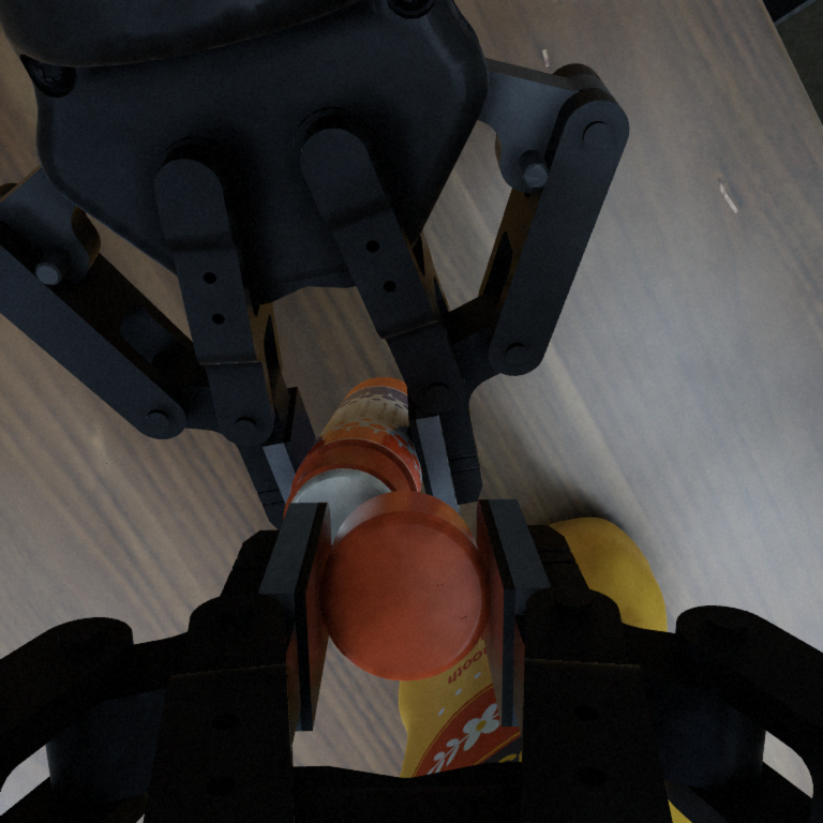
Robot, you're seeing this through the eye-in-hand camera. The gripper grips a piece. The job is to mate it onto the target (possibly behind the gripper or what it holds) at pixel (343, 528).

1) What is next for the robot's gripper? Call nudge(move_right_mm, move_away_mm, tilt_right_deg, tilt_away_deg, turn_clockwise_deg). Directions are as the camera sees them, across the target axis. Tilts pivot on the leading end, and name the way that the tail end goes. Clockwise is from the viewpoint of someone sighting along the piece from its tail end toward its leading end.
nudge(-13.0, -0.2, -2, 10, 0)
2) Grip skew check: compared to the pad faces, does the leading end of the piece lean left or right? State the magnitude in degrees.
0°
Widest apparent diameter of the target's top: 117 px
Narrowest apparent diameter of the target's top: 109 px
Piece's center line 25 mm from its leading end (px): (405, 599)
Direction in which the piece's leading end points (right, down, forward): [-0.02, -0.04, 1.00]
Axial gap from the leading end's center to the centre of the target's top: 8.6 mm
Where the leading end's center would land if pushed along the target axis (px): (407, 547)
